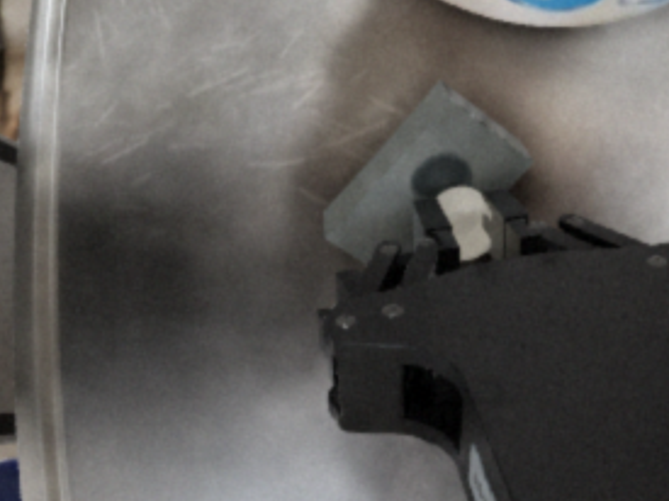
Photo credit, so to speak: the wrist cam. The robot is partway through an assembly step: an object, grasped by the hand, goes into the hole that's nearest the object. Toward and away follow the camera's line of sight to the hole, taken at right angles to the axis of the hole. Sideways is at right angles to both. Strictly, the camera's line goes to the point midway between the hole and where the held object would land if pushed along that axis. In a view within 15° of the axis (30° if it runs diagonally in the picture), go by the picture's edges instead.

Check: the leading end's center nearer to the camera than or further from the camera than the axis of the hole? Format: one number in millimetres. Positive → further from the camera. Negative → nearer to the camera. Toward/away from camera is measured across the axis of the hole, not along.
+11.6

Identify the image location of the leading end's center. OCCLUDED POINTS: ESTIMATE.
x=456, y=211

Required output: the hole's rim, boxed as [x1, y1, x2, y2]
[410, 153, 472, 209]

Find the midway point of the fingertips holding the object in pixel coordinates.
x=461, y=222

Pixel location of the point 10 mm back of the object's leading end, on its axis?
x=464, y=227

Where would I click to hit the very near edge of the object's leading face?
x=447, y=187

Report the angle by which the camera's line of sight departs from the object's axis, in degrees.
32

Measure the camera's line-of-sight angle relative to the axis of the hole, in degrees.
29

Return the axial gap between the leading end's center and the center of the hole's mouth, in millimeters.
0.6

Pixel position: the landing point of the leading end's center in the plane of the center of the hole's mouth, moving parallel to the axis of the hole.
x=456, y=210

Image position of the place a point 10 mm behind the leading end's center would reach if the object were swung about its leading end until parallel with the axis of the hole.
x=462, y=228

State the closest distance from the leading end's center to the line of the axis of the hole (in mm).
11.6
